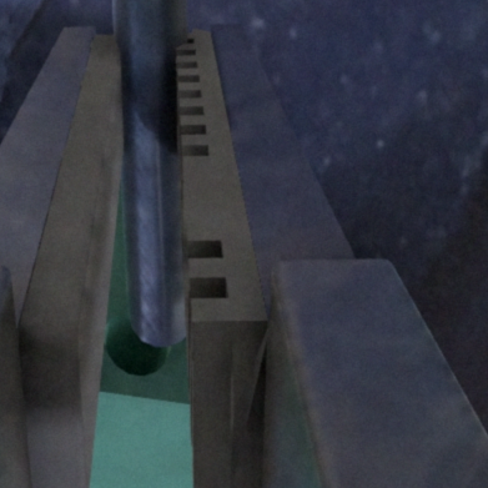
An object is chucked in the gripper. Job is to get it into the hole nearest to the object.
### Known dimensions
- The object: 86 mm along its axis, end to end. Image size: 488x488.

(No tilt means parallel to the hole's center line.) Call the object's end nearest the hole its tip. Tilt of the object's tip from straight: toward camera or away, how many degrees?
Away, 2°

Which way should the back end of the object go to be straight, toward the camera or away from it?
Away from the camera, by 2°.

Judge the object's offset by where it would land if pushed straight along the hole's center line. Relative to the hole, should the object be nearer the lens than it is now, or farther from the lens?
Farther
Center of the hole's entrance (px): [137, 343]
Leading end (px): [161, 319]
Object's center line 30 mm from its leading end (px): [154, 91]
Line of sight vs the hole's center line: 53 degrees
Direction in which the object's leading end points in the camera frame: [0.03, 0.93, 0.37]
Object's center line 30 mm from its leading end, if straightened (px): [209, 94]
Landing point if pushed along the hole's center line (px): [151, 369]
